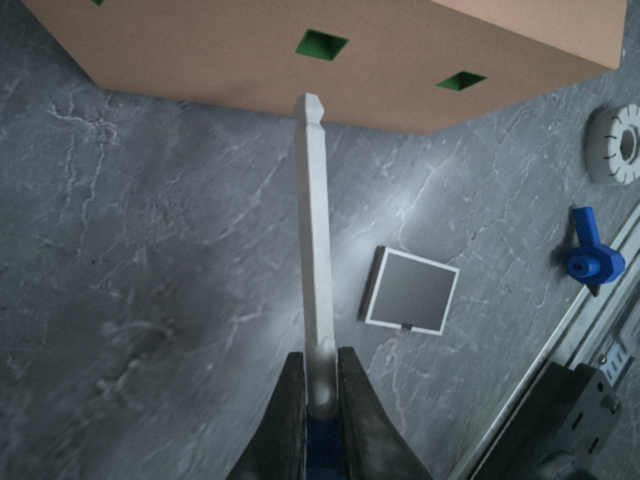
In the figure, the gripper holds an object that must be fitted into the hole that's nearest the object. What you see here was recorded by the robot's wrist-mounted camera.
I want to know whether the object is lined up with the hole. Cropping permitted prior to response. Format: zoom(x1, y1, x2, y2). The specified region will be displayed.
zoom(190, 30, 390, 230)
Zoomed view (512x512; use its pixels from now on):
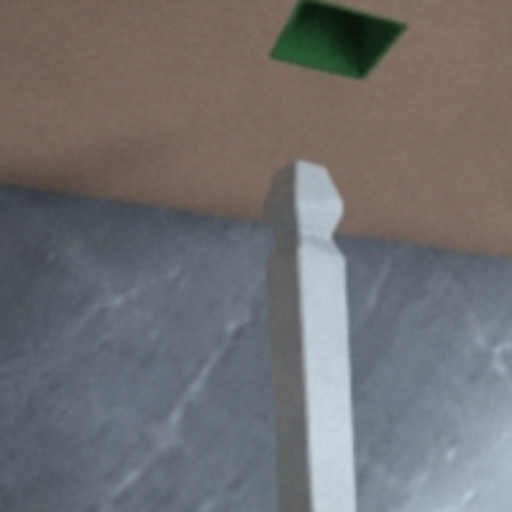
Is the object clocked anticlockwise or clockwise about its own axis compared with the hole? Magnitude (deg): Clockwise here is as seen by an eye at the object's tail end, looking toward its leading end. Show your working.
Across its leading end, its midline runs from [281, 163] to [318, 173]
Matched to the hole, that would run from [278, 166] to [321, 171]
So it's rolled about 18° clockwise
Answer: clockwise, 18°
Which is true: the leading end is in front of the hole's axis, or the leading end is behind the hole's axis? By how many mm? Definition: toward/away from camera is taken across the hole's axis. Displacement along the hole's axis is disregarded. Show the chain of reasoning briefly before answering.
Leading end at [300, 168], hole at [335, 42]
Gap along the axis ≈ 11.5 mm
Pushed straight in, it lands at [301, 64]
Its miss has a component of 24.0 px away from the viewer
Scale that way ≈ 5.04 px/mm
Offset = 24.0 / 5.04 = 4.8 mm
Answer: behind, 4.8 mm
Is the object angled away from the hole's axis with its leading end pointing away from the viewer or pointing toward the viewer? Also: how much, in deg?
0°
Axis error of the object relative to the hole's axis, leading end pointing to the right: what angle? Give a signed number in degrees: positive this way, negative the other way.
-4
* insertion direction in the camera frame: [0.02, -0.99, -0.10]
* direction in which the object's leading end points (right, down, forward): [-0.05, -0.99, -0.10]
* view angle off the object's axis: 68°
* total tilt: 4°
